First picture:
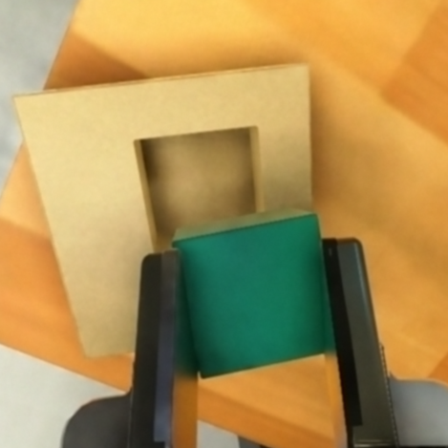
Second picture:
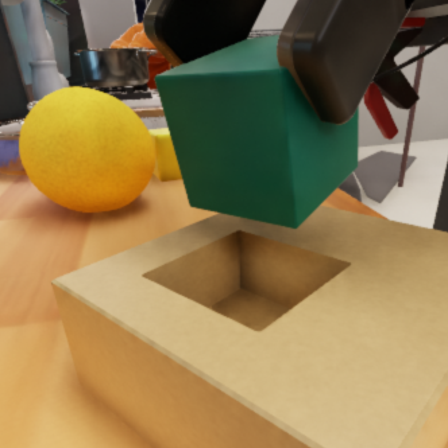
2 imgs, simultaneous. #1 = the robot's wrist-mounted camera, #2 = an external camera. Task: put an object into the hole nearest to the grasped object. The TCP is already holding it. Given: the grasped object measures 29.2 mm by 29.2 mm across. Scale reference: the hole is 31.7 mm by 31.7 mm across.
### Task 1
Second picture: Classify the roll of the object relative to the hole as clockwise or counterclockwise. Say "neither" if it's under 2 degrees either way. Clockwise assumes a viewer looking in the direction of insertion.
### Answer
counterclockwise
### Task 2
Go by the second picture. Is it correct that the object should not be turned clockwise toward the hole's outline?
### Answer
No
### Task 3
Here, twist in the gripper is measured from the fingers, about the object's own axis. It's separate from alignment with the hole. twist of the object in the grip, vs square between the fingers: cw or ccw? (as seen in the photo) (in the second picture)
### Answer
ccw
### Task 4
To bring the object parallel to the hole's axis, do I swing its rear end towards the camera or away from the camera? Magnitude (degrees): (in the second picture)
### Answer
away, 10 degrees
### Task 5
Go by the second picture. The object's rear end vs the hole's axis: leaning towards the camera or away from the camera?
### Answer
towards
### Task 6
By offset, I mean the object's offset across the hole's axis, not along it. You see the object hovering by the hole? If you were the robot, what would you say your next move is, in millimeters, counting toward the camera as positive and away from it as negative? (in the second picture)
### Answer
+19.4 mm
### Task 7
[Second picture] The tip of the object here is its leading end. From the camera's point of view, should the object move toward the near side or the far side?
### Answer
Toward the near side.
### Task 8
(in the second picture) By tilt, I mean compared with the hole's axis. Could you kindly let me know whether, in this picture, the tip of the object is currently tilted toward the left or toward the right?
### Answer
The tip is tilted toward the right.
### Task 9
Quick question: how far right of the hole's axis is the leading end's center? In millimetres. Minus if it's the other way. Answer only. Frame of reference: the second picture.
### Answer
5.9
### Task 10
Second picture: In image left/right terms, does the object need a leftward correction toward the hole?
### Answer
Yes
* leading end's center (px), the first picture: (242, 272)
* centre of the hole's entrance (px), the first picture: (203, 194)
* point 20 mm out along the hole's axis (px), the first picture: (207, 215)
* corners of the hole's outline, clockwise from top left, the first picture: (132, 139), (258, 125), (266, 242), (154, 257)
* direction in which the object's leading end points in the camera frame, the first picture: [-0.09, -0.20, 0.98]
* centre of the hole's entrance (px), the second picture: (246, 269)
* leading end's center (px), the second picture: (273, 187)
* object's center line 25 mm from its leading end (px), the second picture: (258, 74)
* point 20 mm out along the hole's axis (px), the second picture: (245, 174)
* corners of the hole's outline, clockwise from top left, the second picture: (140, 275), (239, 229), (352, 263), (259, 332)
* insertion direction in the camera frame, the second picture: [0.04, 0.88, 0.48]
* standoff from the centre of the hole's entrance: 11.8 mm
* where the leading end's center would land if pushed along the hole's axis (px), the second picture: (272, 234)
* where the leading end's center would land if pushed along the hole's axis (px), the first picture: (237, 256)
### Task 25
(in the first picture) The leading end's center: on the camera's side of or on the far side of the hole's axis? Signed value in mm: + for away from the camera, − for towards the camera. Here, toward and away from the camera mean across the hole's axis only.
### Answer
19.8
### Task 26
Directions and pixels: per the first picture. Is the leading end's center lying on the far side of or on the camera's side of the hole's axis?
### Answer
far side
